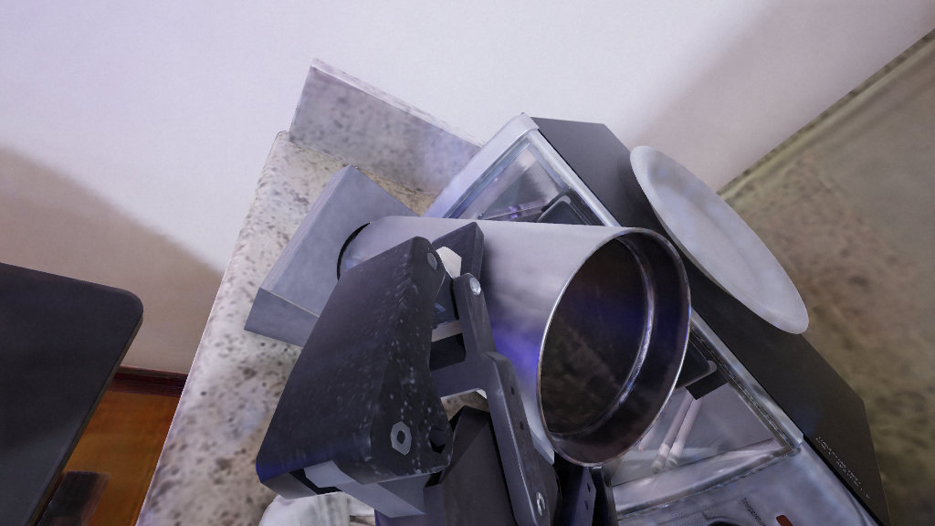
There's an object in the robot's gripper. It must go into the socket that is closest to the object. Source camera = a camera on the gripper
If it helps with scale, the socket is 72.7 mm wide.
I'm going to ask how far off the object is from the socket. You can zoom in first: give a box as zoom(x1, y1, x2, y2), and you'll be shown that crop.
zoom(310, 0, 790, 480)
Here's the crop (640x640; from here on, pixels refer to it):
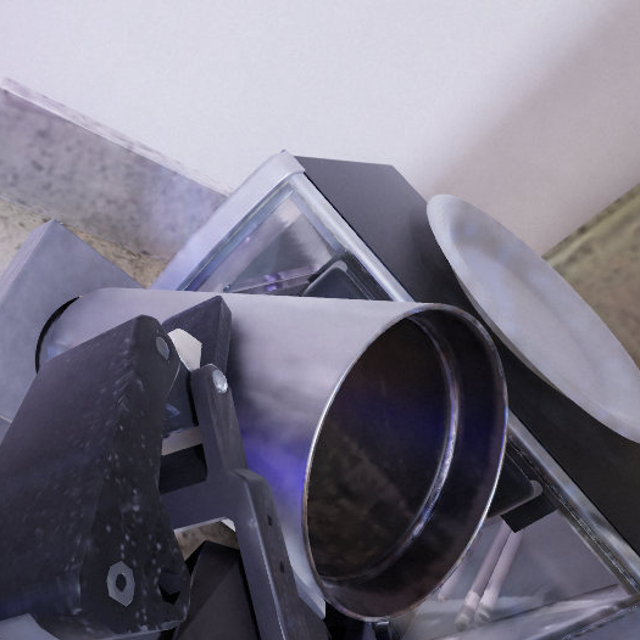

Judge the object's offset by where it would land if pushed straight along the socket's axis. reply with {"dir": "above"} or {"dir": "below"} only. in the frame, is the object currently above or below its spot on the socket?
{"dir": "above"}

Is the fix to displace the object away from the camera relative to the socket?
No

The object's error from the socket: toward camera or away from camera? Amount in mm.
Away from camera, 2 mm.

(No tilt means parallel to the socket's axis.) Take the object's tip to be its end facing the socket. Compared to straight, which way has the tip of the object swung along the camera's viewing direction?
Away from the camera

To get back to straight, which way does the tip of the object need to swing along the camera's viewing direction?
Toward the camera

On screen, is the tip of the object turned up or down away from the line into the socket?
up

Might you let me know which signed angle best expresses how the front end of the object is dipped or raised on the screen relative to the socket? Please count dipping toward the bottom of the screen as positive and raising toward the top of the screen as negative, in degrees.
-8°
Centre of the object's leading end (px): (112, 353)
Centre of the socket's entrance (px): (100, 359)
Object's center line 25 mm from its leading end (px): (132, 360)
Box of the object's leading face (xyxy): [46, 287, 169, 416]
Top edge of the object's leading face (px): (118, 287)
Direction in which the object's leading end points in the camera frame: [-0.55, -0.14, 0.82]
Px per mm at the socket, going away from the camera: 1.7
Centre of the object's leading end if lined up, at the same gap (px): (109, 359)
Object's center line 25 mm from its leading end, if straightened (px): (134, 353)
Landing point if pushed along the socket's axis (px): (103, 352)
